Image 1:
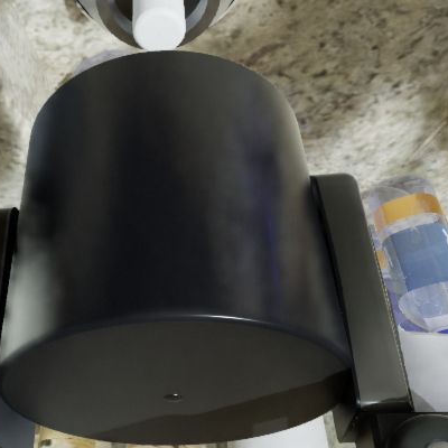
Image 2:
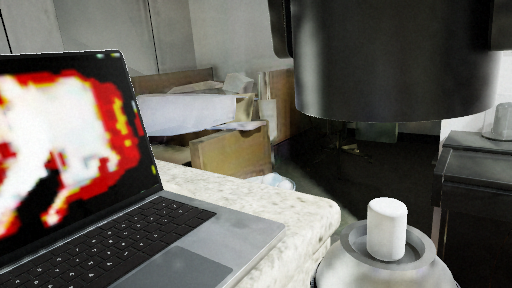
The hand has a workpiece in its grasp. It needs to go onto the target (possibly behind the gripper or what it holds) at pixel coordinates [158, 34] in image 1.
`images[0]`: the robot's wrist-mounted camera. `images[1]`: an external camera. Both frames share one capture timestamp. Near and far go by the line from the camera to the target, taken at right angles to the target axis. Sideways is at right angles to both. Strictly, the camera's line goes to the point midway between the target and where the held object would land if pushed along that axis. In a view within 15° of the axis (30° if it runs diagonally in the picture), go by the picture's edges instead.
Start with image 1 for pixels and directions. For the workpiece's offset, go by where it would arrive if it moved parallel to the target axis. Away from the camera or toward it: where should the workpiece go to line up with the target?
Toward it

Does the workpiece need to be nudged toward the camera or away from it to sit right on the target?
Toward it

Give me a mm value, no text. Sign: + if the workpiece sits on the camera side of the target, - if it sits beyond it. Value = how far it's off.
-3.8
